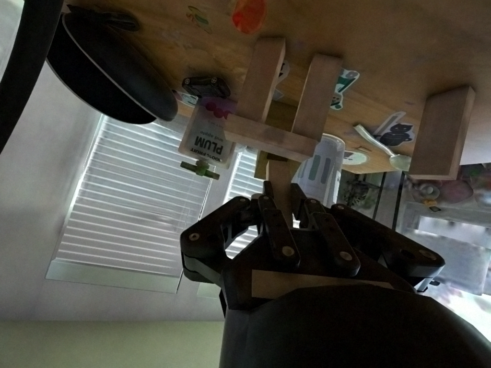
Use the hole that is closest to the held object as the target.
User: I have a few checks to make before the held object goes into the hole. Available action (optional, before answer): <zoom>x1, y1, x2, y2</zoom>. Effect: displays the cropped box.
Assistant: <zoom>220, 120, 330, 230</zoom>
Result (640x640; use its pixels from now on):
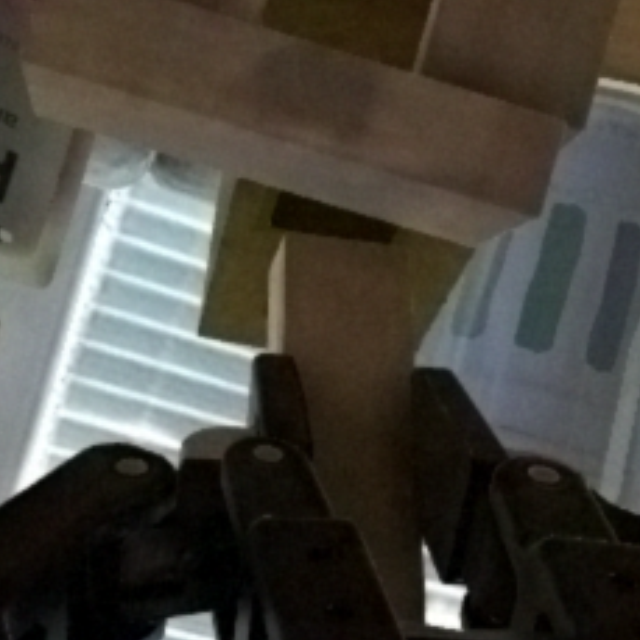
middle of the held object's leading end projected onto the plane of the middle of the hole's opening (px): [340, 195]
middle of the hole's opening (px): [338, 210]
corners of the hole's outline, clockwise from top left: [285, 170], [414, 193], [388, 248], [268, 226]
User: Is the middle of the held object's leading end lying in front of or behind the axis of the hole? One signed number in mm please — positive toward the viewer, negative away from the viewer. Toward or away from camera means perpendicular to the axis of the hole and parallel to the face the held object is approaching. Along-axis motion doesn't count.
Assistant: 4
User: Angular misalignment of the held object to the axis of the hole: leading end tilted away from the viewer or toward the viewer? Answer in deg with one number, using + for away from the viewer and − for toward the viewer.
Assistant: -11
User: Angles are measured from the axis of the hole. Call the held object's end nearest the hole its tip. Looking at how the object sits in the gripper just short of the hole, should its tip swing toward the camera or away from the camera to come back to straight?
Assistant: Its tip should swing 11° away from the camera.
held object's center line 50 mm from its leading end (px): [338, 495]
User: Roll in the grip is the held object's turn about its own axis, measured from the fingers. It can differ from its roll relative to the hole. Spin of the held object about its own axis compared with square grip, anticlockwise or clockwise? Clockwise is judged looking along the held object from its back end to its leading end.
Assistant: clockwise
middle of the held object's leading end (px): [337, 257]
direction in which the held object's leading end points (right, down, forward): [0.08, -0.90, 0.42]
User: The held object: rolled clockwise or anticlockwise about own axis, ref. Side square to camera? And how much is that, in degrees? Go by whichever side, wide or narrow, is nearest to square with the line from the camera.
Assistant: clockwise, 16 degrees
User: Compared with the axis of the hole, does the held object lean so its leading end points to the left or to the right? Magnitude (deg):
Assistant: left, 2 degrees
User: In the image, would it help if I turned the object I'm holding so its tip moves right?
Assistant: Yes
